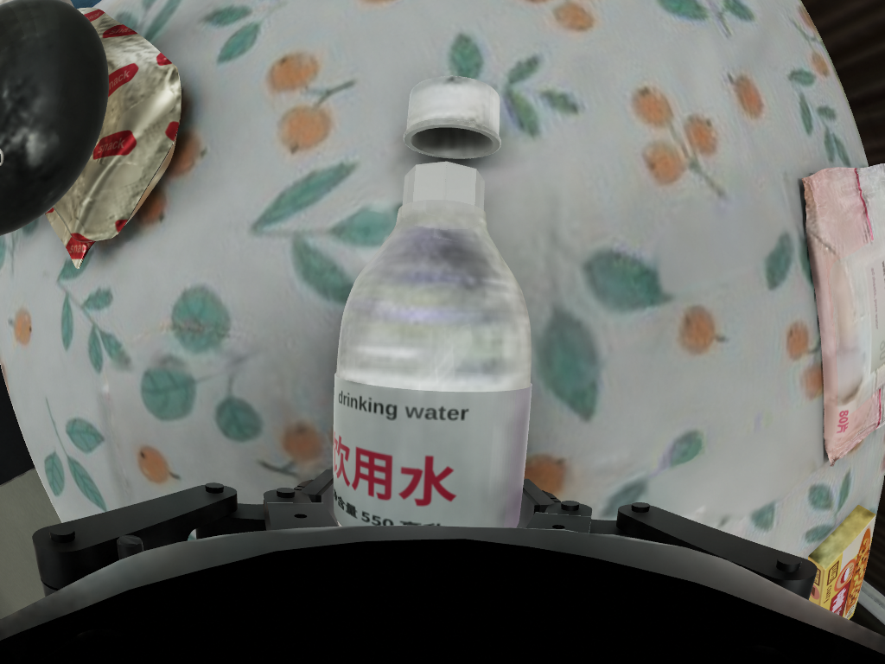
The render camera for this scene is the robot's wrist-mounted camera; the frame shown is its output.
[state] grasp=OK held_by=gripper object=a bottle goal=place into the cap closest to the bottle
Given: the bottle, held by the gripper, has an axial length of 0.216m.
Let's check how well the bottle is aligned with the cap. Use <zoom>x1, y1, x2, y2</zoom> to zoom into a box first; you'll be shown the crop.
<zoom>290, 30, 640, 380</zoom>
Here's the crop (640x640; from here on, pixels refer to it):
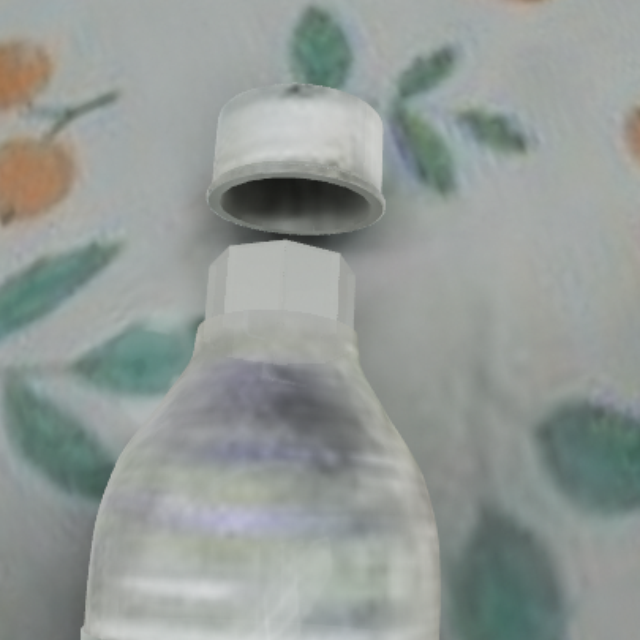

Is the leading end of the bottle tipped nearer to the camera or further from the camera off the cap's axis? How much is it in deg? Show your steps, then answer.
If it were straight, the bottle would be seen about 74° from end-on
It's seen about 68° from end-on
Its back end leans 74 - 68 = 6° nearer to the camera, so its leading end points further from the camera
=> 6° further

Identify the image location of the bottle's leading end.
(282, 269)

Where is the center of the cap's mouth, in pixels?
(295, 206)

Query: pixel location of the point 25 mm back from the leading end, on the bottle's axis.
(274, 406)

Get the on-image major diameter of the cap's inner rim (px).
150

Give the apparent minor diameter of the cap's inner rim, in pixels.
53

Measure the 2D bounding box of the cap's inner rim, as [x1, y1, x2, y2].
[221, 177, 371, 231]

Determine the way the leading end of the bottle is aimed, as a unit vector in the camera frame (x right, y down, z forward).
[0.05, -1.00, 0.01]

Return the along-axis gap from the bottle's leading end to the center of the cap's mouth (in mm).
11.8

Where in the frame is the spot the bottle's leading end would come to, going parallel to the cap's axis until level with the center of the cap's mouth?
(286, 207)
